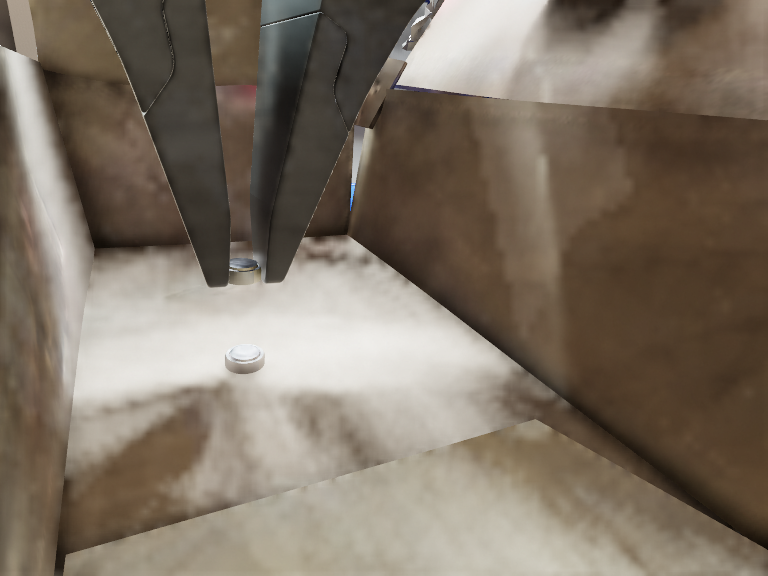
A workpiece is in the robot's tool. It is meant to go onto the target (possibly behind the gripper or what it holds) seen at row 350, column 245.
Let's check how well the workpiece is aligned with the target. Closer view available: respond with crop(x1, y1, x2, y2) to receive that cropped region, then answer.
crop(150, 220, 290, 360)
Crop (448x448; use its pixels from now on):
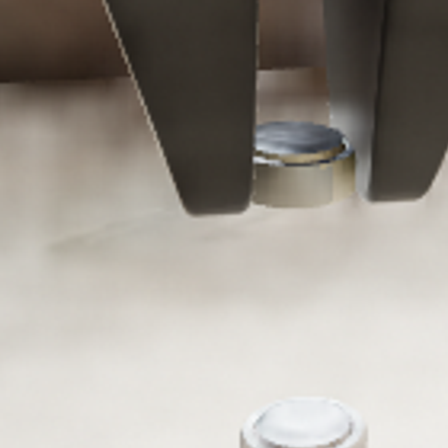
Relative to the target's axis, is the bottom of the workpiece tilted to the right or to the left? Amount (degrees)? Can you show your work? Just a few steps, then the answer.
Bottom at [292, 184]
10 mm back along its center line: [293, 41]
If it were straight, that would be at [292, 42]
The difference has a component of 1.5 px to the right
At about 16.26 px/mm, that's 1.5 / 16.26 = 0.1 mm
Its back end leans asin(0.1 / 10) = 1° that way, so its bottom points to the left
So: 1° left
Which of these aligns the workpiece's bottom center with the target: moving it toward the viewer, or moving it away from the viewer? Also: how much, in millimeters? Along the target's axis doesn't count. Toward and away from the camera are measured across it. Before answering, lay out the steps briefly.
Bottom at [292, 184], target at [304, 418]
Gap along the axis ≈ 17.3 mm
Pushed straight on, it lands at [293, 406]
Its miss has a component of 12.7 px away from the viewer
Scale that way ≈ 7.42 px/mm
Offset = 12.7 / 7.42 = 1.7 mm
So: 1.7 mm toward
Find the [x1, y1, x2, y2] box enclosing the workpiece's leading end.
[223, 161, 360, 210]
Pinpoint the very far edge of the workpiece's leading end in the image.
[292, 161]
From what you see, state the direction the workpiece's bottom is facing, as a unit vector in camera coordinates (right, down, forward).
[-0.13, 0.92, 0.38]
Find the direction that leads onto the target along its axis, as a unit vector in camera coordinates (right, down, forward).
[-0.12, 0.91, 0.40]
